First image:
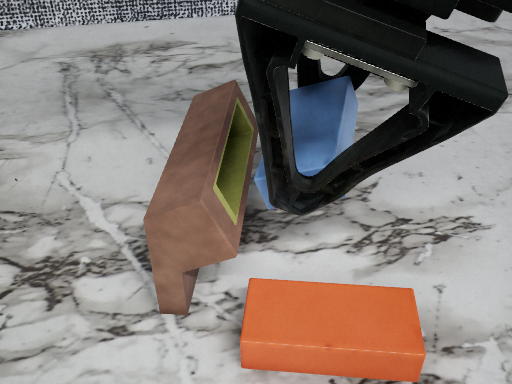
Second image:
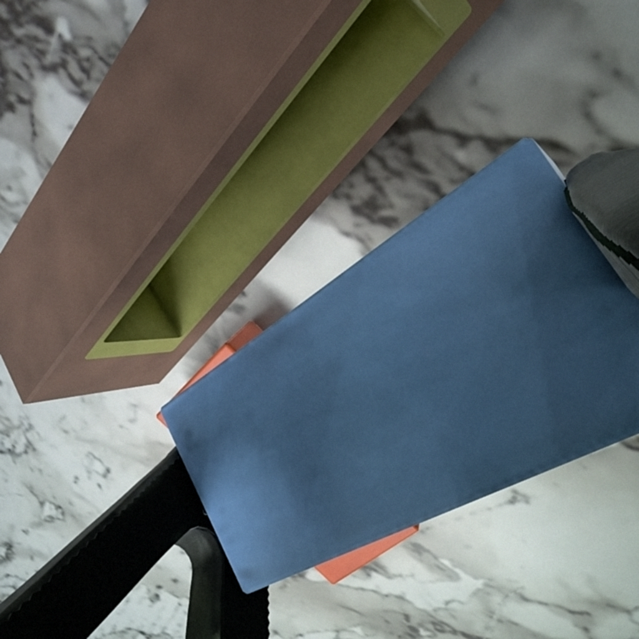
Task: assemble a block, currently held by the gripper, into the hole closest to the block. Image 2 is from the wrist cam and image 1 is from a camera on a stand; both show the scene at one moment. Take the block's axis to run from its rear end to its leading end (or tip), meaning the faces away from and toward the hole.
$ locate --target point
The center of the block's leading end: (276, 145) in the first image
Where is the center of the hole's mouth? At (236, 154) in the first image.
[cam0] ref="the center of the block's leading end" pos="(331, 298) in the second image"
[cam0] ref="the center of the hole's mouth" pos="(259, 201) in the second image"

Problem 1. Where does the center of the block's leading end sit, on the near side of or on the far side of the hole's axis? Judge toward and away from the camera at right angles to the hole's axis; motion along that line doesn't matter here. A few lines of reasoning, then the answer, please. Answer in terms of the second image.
The second image: leading end at (331, 298), hole at (259, 201)
The first image: leading end at (276, 145), hole at (236, 154)
Let g be the gap along the axis, d the offset away from the second image's camera, and s the offset to the right in the second image
s ≈ 0.2 mm
In the second image it looks 15.3 mm out along the axis: 0.85 g + 0.53 d = 15.3
In the first image it looks 2.0 mm across the axis (down is positive): 1.0 d - 0.07 s = 2.0
Solving: g = 16.7 mm, d = 2.0 mm
Final answer: Far side
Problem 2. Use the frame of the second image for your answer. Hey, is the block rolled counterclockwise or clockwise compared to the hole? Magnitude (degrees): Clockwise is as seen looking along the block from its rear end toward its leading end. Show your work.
Across its leading end, its midline runs from (192, 399) to (541, 147)
Matched to the hole, that would run from (189, 399) to (542, 148)
So it's rolled about 1° counterclockwise
Final answer: Counterclockwise, 1°
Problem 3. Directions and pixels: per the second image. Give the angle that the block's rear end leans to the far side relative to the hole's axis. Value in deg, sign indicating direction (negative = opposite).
7
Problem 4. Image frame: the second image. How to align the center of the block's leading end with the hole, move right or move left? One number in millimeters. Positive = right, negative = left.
-0.2
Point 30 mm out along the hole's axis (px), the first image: (306, 129)
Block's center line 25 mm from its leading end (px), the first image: (338, 132)
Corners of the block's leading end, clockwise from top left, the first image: (284, 90), (295, 118), (267, 210), (252, 179)
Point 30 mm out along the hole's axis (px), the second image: (388, 378)
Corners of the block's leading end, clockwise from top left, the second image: (156, 409), (528, 132), (551, 158), (222, 390)
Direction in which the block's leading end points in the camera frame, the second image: [-0.47, -0.86, 0.20]
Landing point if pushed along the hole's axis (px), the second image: (265, 207)
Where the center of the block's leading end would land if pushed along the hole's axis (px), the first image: (238, 158)
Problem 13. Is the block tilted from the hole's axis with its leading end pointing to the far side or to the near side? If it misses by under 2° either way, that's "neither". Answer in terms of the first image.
Far side
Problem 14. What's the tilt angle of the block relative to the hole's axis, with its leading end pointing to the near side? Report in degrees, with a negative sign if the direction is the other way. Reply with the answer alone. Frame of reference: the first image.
-6
